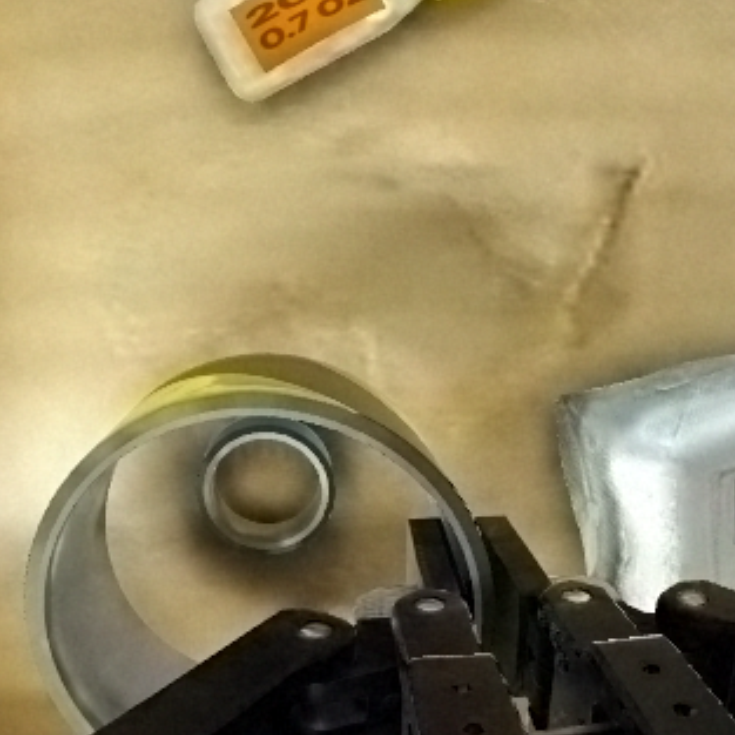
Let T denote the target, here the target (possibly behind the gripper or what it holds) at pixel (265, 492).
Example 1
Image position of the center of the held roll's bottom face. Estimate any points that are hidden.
[267, 534]
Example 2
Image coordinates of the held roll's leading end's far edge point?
[255, 691]
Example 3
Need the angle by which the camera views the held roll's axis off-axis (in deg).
19.4
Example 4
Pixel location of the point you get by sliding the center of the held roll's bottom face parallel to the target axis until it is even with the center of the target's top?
[268, 516]
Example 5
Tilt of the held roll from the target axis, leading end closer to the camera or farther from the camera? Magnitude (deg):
4.8° farther
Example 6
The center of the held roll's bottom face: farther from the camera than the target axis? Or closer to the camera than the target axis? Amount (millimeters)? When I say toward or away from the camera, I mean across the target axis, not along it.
6.4 mm farther
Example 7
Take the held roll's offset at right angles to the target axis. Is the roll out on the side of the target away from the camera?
Yes
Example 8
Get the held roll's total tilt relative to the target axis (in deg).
4.8
